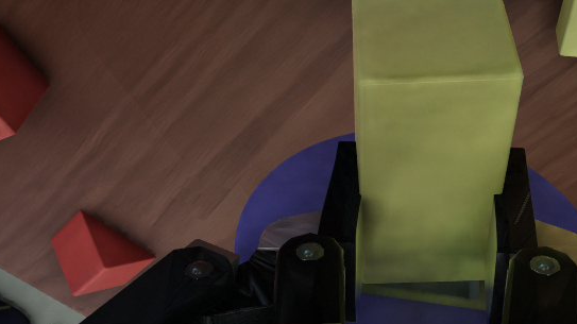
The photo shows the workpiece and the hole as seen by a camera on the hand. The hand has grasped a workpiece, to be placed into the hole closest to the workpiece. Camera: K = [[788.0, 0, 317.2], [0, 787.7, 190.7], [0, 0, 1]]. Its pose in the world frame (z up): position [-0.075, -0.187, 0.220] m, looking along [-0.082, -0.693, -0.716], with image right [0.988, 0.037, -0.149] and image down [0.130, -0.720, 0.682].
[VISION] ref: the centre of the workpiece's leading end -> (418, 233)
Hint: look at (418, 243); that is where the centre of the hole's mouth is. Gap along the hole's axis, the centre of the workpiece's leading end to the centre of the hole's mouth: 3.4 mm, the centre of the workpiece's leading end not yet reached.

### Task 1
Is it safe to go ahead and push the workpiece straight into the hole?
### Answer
Not yet. Swing the workpiece's rear end 4° to the right and 6° further from the camera, pivoting on its leading end. Turn it 9° clockwise, as seen from its rear end. Then slide it straight in.
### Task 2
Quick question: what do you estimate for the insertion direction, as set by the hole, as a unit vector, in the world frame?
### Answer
[0.00, -1.00, 0.00]
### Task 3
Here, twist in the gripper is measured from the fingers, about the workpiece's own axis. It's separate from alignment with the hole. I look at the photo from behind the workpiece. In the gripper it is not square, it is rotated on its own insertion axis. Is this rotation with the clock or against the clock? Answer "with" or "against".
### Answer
against
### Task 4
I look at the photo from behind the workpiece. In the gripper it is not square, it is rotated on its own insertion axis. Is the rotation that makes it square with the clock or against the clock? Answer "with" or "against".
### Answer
with
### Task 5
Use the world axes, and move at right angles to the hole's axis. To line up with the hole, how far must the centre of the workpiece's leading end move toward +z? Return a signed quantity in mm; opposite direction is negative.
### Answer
0.0
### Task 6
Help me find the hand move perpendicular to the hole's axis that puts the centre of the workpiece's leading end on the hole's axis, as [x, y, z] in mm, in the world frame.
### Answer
[0.4, 0.0, 0.0]
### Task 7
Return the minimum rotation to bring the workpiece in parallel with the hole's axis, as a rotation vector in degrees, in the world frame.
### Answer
[-5, 0, -4]
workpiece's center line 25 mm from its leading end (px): (423, 160)
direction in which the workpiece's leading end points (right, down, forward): [0.05, 0.66, 0.75]
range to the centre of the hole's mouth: 19.1 cm
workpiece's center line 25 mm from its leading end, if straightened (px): (432, 154)
